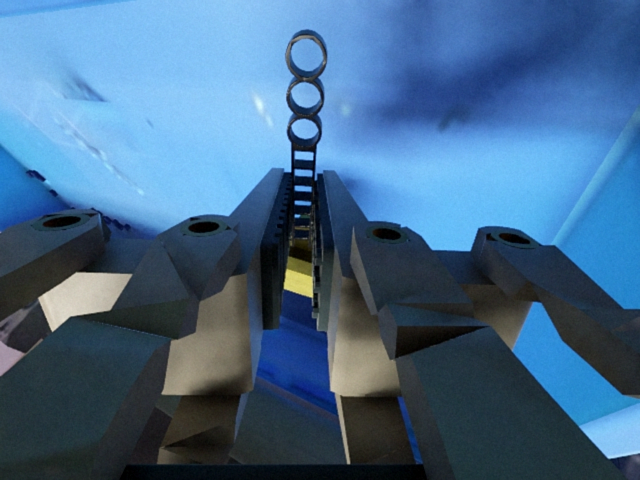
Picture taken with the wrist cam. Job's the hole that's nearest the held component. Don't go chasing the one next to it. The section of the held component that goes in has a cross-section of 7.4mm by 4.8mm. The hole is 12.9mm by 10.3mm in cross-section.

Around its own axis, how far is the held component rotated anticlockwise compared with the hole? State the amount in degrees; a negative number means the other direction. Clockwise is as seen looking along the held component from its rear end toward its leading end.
13.7
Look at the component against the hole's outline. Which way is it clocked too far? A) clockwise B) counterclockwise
B
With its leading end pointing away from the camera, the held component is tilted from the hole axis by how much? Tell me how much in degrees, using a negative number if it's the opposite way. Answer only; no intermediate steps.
-24.1
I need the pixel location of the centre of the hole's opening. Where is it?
(300, 247)
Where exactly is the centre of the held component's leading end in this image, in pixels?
(301, 242)
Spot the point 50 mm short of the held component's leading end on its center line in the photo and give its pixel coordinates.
(305, 114)
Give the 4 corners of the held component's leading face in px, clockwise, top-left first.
(292, 237), (311, 239), (310, 247), (291, 246)
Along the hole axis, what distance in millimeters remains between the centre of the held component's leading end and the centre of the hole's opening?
3.6 mm
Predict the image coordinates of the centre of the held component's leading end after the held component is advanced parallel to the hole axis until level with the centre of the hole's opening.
(301, 245)
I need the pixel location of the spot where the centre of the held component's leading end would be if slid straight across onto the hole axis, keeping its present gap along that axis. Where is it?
(300, 244)
